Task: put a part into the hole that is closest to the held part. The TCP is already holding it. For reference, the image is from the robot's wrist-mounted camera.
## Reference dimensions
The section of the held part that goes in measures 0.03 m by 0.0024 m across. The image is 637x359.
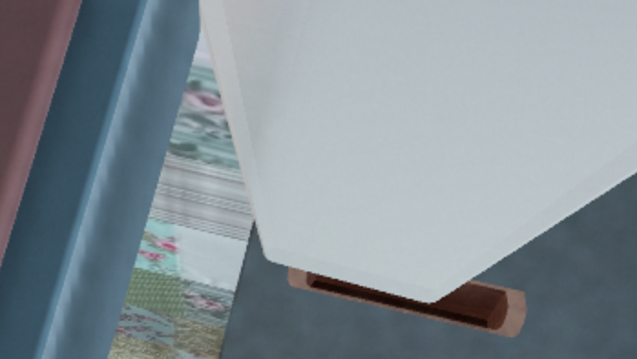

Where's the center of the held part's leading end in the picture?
(350,275)
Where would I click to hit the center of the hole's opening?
(407,288)
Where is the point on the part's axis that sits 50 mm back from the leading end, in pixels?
(363,244)
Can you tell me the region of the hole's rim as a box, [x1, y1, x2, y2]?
[306, 250, 508, 327]
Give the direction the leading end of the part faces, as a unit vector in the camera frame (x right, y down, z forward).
[0.06, 0.00, 1.00]
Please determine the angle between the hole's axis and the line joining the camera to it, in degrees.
15 degrees
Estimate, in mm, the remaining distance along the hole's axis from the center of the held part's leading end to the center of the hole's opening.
Can't tell exactly when looking along the axis: roughly 0 to 14 mm. A look from the side would help.
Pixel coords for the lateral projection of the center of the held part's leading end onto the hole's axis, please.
(408,284)
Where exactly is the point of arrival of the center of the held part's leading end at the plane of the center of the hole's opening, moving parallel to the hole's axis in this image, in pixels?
(349,280)
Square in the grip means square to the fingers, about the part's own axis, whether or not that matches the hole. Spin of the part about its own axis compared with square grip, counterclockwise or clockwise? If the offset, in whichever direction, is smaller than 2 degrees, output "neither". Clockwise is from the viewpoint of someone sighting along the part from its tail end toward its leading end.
neither
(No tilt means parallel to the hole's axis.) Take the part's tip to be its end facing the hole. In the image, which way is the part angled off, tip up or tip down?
Tip up
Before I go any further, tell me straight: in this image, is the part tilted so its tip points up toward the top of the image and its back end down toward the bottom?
Yes
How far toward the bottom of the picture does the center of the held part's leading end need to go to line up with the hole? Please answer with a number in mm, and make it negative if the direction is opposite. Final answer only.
1.6
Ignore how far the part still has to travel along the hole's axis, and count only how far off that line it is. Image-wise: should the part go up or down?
Down
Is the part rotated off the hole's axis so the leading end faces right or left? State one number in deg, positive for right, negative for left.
1
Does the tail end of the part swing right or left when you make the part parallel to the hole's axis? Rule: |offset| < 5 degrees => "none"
none
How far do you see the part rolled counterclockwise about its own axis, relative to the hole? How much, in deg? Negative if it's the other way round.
-2
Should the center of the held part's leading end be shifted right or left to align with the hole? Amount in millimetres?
right, 9.7 mm
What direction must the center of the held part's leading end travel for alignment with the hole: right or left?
right
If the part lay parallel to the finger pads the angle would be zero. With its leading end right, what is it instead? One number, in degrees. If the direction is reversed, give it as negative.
-1
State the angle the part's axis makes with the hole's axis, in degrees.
10 degrees
